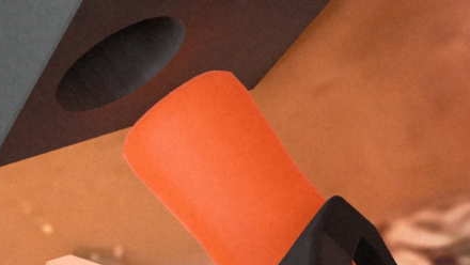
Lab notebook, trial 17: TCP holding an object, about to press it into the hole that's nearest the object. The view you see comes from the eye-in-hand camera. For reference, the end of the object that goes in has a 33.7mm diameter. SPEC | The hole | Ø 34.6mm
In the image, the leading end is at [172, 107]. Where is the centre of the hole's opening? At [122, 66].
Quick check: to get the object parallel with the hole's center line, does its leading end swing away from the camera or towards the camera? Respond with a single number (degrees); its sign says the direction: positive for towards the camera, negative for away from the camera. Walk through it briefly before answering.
If it were straight, the object would be seen about 72° from end-on
It's seen about 78° from end-on
Its tail end leans 78 - 72 = 6° away from the camera, so its leading end points towards the camera
Final answer: -6
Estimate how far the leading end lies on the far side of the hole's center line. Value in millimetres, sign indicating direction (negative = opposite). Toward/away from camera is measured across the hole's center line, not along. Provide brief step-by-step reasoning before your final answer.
Leading end at [172, 107], hole at [122, 66]
Gap along the axis ≈ 11.8 mm
Pushed straight in, it lands at [145, 69]
Its miss has a component of 15.5 px away from the camera
Scale that way ≈ 1.62 px/mm
Offset = 15.5 / 1.62 = 9.6 mm
Final answer: 9.6
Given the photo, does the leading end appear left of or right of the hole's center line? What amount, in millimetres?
right, 4.2 mm
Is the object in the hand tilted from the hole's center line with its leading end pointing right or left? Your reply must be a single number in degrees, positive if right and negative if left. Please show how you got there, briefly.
Leading end at [172, 107]
30 mm back along its center line: [248, 204]
If it were straight, that would be at [241, 207]
The difference has a component of 8.0 px right
At about 4.17 px/mm, that's 8.0 / 4.17 = 1.9 mm
Its tail end leans asin(1.9 / 30) = 4° that way, so its leading end points left
Final answer: -4
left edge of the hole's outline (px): [59, 107]
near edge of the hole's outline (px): [103, 39]
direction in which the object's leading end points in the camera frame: [-0.62, -0.78, 0.03]
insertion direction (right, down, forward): [-0.57, -0.81, 0.14]
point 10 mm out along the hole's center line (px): [145, 100]
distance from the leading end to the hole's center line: 10.4 mm
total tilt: 7 degrees
